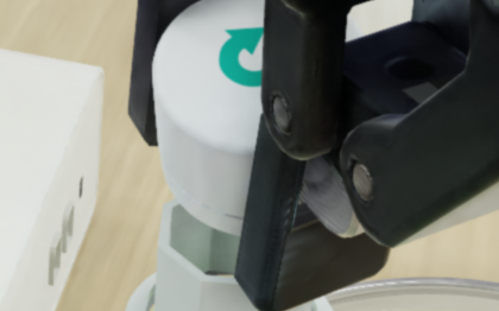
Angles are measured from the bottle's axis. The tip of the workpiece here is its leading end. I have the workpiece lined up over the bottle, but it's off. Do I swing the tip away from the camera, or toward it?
Toward the camera.
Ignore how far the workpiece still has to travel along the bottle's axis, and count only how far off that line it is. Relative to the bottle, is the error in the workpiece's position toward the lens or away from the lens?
Away from the lens
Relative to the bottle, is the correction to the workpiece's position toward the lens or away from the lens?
Toward the lens
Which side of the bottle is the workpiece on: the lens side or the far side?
the far side
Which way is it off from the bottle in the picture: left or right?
Right
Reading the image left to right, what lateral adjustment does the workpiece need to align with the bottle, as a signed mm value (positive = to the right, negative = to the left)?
-2.8 mm
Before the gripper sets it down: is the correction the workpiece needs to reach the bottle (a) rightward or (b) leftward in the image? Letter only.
b
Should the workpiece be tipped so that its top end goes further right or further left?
right
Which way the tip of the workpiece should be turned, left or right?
It should be turned to the left.
